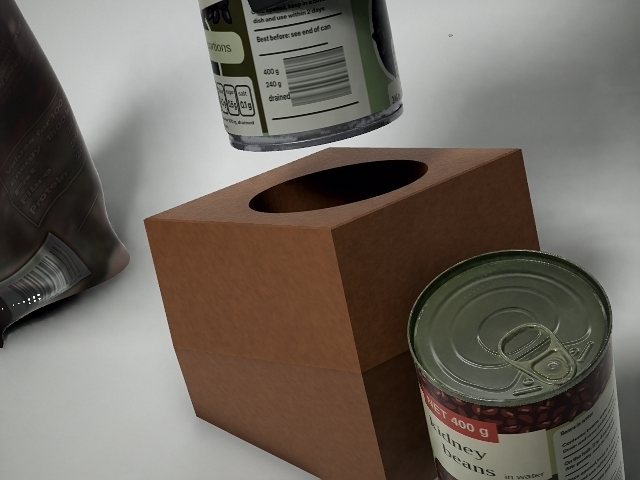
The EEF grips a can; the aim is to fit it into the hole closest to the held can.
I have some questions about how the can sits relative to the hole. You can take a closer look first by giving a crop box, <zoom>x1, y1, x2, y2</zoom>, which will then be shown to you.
<zoom>180, 0, 520, 340</zoom>
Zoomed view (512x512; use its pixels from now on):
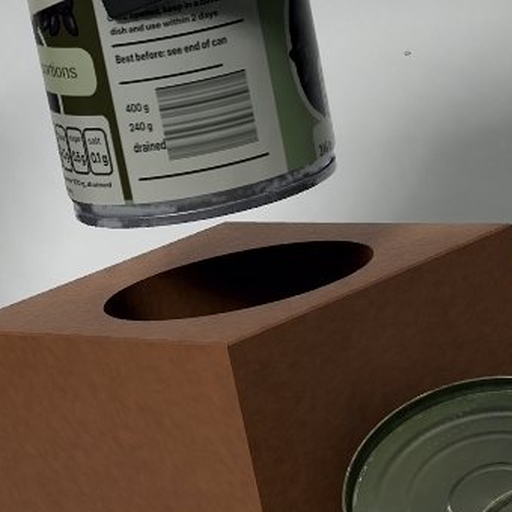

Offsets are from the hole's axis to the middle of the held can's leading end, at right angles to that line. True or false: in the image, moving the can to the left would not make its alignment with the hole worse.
False

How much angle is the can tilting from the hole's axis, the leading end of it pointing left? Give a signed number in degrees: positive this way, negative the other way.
+1

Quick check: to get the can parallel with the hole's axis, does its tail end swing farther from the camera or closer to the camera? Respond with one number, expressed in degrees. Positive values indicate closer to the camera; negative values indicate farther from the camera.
-2

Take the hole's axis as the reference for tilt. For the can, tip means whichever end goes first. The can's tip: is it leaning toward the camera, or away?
away

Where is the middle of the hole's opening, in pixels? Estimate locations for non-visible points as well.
(238, 279)

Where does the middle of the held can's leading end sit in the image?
(205, 190)

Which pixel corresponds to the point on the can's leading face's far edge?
(200, 163)

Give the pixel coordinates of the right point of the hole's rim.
(373, 250)

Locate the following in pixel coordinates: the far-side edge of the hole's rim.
(232, 252)

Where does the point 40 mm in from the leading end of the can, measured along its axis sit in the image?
(177, 45)

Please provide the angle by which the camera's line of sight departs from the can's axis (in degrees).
78 degrees

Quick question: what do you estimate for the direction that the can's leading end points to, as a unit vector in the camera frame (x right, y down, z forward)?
[0.19, 0.95, 0.27]

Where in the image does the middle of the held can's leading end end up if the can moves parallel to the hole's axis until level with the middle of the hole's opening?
(224, 279)

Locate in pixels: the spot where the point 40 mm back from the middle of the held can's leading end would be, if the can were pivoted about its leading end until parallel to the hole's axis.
(175, 44)

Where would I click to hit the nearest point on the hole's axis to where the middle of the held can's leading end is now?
(219, 190)
